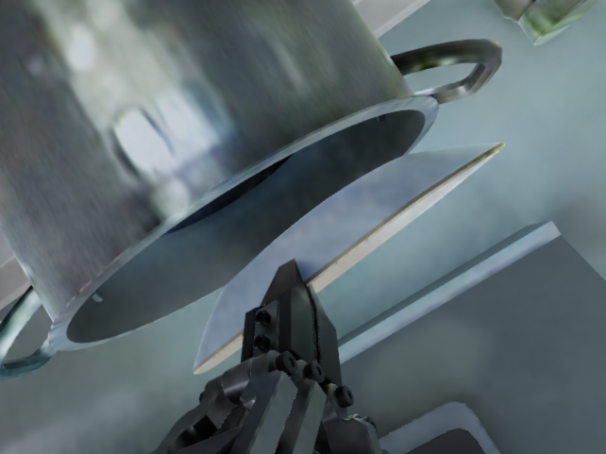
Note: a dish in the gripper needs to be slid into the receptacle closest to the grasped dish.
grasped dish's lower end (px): (310, 231)
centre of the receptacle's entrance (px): (255, 240)
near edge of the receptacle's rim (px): (208, 202)
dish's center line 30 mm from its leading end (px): (340, 271)
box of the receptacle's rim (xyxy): [66, 109, 424, 342]
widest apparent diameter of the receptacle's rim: 419 px
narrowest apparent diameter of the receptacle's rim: 79 px
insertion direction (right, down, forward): [-0.53, -0.84, 0.08]
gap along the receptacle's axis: 1.4 cm
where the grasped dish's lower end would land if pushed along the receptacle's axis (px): (298, 213)
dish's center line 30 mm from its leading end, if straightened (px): (336, 273)
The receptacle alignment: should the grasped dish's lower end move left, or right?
left
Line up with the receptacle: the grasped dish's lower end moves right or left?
left
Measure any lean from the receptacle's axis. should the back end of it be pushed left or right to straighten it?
left
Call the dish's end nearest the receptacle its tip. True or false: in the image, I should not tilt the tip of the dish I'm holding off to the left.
True
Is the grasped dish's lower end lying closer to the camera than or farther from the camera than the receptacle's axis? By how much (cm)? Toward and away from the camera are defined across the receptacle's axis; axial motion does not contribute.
Hard to tell from this view: probably between 0.4 cm closer and 1.1 cm farther. I'd look again from closer, or from another side.
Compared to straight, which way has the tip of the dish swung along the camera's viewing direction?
Away from the camera
